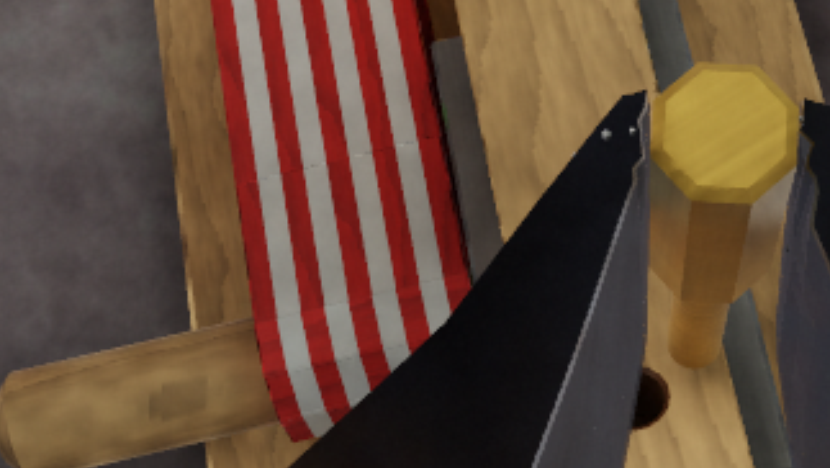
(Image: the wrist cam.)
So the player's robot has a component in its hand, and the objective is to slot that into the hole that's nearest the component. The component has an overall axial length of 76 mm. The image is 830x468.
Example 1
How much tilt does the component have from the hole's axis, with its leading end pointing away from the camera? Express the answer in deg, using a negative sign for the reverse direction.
14

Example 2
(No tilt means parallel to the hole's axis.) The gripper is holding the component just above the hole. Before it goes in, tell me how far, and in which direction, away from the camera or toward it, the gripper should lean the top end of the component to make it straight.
14 degrees, away from the camera

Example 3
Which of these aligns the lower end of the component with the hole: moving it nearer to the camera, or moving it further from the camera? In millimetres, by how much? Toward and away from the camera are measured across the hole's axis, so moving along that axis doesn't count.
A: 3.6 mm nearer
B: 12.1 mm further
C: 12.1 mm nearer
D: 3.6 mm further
A

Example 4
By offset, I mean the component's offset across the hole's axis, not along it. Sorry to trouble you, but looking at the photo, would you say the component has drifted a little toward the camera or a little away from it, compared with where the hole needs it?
away

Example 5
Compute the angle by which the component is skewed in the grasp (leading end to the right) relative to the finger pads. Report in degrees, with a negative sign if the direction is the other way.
0

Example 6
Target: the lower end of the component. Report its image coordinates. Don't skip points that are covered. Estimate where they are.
(693, 345)

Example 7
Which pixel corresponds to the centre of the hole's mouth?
(634, 397)

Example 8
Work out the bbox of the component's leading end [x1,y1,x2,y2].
[666, 319, 720, 371]

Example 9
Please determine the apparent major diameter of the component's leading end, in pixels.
54

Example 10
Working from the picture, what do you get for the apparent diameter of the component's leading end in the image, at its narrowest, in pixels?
53

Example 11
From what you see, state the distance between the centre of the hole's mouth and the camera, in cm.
24.7 cm

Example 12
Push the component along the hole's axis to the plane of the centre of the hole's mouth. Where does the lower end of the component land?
(695, 352)
